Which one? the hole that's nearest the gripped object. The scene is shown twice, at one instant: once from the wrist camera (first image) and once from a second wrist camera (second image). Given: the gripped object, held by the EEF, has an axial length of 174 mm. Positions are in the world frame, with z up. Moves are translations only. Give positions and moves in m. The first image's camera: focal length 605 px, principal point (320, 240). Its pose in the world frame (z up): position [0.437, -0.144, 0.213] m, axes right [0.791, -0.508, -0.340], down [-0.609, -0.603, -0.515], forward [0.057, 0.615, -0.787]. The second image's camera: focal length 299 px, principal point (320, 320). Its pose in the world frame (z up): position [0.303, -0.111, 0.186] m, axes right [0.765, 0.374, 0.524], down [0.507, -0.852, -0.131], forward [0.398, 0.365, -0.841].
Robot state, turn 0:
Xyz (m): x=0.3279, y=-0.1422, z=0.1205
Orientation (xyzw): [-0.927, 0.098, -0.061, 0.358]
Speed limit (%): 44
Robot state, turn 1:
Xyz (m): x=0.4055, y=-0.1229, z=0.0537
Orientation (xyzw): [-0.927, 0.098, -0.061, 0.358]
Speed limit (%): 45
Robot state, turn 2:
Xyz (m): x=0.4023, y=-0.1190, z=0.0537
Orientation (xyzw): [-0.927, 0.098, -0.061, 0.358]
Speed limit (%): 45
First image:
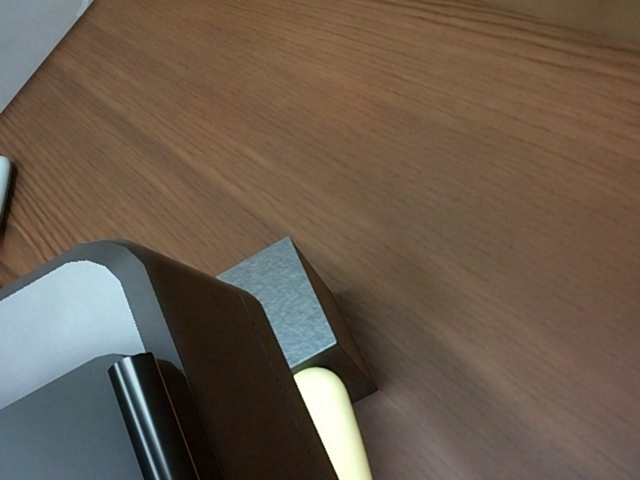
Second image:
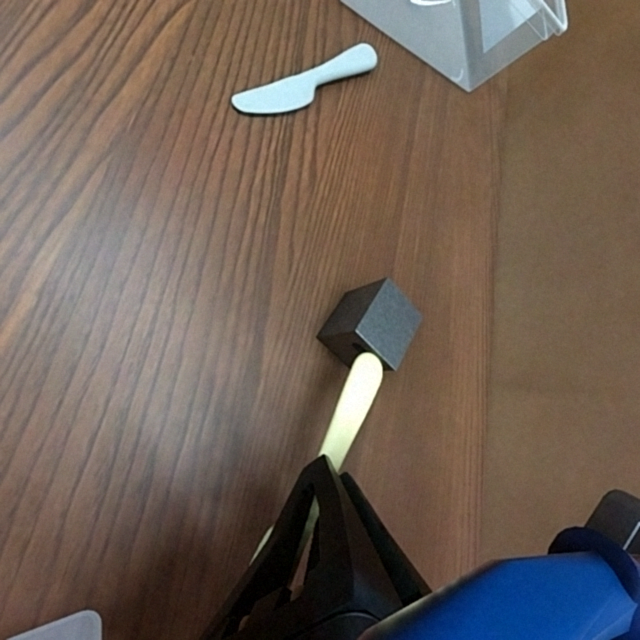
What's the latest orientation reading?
[-0.927, 0.098, -0.061, 0.358]

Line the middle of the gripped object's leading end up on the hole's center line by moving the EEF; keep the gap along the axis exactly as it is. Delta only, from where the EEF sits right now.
x=-0.0030, y=0.0006, z=-0.0058
